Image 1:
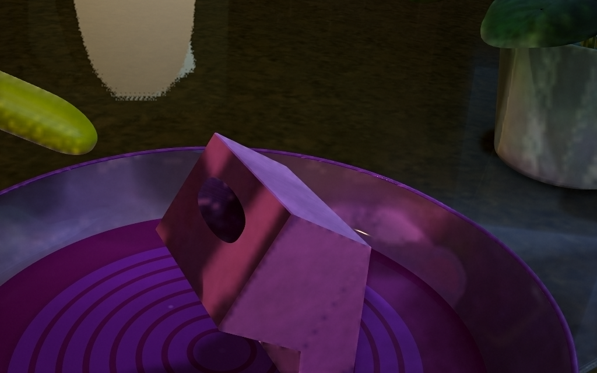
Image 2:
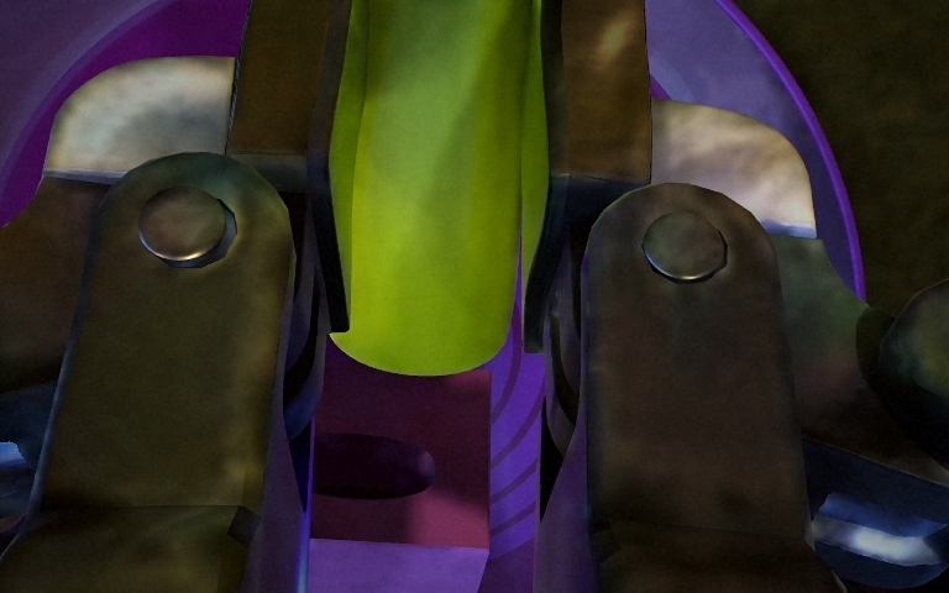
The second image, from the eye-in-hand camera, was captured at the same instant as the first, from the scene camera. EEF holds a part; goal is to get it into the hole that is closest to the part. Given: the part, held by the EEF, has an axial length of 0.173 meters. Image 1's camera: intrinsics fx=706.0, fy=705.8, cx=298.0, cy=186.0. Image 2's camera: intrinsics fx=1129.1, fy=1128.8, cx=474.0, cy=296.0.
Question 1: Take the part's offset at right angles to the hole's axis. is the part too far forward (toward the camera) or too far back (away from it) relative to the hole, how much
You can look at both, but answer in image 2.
too far forward, 2.4 mm
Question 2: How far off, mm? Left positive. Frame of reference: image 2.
-7.4 mm
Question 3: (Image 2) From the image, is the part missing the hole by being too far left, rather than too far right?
No
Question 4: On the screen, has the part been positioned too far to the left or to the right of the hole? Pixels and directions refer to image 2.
It has been positioned too far to the right.
